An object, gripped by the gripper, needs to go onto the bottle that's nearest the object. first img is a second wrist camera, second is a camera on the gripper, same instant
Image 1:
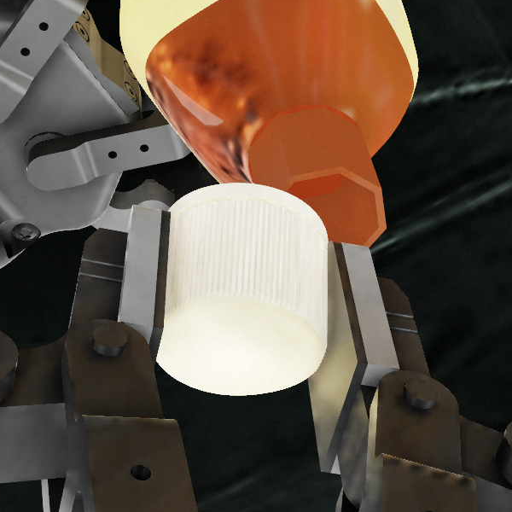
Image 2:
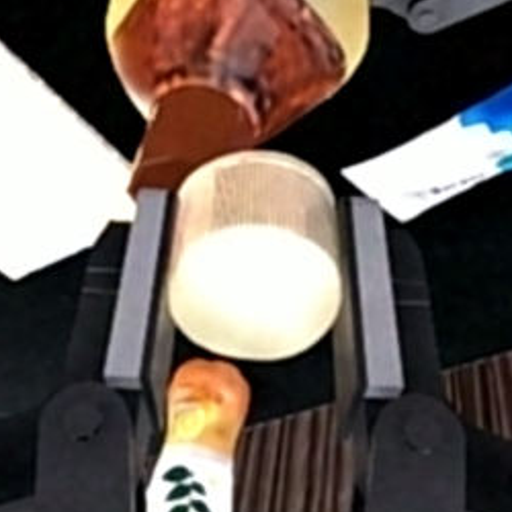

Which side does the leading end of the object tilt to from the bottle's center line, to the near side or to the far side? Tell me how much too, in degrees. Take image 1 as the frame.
11 degrees to the near side
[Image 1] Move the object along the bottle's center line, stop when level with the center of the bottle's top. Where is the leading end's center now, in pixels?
(241, 220)
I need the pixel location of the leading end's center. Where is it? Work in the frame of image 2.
(255, 215)
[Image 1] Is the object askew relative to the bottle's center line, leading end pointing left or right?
Right
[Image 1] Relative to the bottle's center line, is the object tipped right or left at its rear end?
Left
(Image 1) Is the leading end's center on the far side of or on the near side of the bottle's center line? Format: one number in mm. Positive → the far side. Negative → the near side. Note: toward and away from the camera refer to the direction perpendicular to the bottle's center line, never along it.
-4
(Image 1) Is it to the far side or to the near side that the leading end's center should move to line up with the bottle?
Far side
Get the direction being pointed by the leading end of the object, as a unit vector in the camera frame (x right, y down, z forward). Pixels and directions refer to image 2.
[0.02, -0.55, 0.84]
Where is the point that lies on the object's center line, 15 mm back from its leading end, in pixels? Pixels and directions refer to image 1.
(240, 302)
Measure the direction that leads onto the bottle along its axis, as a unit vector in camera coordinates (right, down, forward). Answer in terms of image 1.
[-0.09, -0.54, 0.84]
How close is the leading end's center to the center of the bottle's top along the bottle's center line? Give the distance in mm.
5 mm
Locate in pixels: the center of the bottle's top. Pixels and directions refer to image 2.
(183, 197)
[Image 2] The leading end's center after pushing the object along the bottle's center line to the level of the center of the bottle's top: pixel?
(258, 198)
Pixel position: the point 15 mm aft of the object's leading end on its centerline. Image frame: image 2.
(254, 261)
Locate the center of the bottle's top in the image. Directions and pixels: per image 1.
(324, 221)
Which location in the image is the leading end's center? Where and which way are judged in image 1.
(244, 236)
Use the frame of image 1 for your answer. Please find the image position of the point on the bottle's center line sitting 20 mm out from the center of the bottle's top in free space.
(343, 290)
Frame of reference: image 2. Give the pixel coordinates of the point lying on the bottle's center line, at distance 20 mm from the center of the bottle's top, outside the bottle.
(162, 274)
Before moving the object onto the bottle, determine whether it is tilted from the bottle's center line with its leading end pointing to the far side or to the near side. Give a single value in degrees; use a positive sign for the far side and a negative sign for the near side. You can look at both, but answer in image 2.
+15
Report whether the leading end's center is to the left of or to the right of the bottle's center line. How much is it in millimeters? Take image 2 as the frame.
15 mm right
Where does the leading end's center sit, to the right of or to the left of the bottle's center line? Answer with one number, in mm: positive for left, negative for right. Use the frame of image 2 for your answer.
-15
